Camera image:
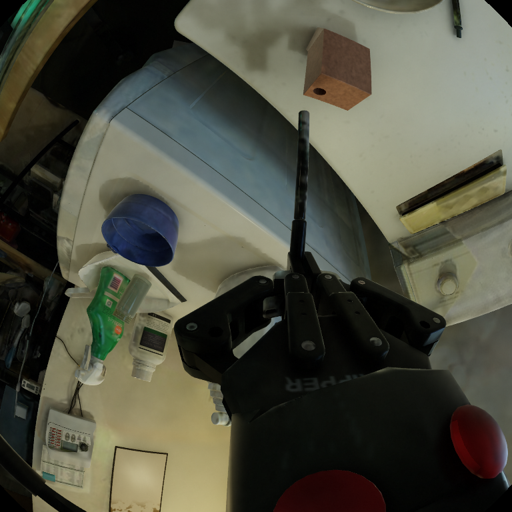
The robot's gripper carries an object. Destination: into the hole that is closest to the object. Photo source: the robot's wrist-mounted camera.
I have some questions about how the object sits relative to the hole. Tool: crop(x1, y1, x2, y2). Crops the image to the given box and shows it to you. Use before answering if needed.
crop(260, 40, 380, 160)
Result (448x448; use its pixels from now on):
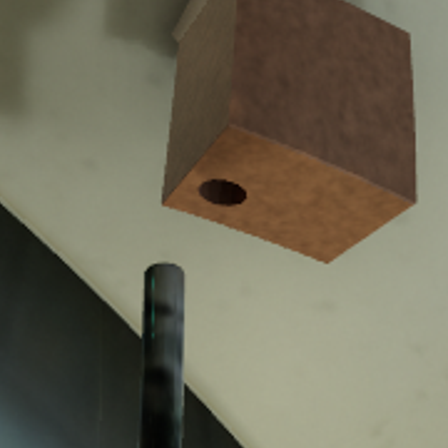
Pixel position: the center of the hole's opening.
x=222, y=192
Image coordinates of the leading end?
x=164, y=269
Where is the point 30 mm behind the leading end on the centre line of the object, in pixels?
x=162, y=400
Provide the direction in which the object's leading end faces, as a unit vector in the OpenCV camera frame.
[0.06, -0.99, -0.11]
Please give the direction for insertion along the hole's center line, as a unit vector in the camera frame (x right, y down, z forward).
[0.15, -0.98, -0.13]
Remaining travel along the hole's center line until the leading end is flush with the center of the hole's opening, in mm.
29.0 mm
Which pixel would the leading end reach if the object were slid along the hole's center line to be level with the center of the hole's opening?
x=177, y=160
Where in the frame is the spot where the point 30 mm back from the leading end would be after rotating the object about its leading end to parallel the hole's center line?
x=148, y=399
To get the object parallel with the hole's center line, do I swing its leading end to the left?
no
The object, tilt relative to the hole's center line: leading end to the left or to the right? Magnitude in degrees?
left, 5°
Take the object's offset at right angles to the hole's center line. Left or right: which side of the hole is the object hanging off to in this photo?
left
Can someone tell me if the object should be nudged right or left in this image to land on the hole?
It should be nudged right.
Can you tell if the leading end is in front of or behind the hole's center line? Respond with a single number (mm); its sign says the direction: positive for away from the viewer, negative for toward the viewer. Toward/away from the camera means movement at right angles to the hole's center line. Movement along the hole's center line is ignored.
-10.8
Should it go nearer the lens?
No
